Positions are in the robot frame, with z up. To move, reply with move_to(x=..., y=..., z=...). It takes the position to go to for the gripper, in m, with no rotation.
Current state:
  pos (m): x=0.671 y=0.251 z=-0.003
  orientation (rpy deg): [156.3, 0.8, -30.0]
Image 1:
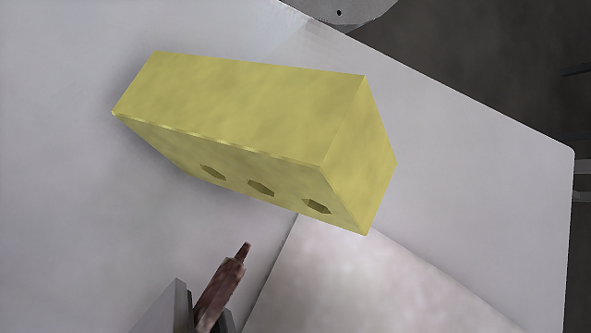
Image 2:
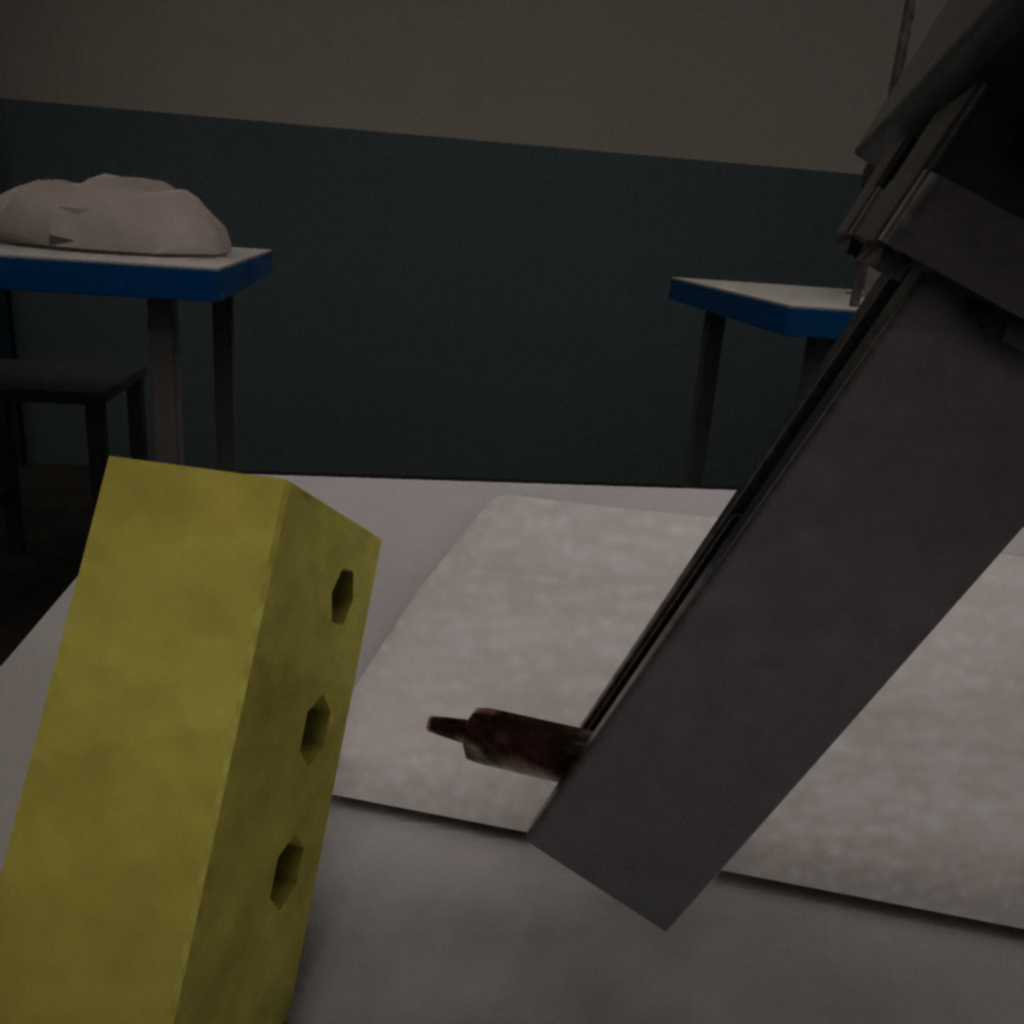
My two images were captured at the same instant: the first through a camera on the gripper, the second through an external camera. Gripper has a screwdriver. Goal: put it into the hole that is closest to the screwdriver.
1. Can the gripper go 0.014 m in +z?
move_to(x=0.671, y=0.251, z=0.011)
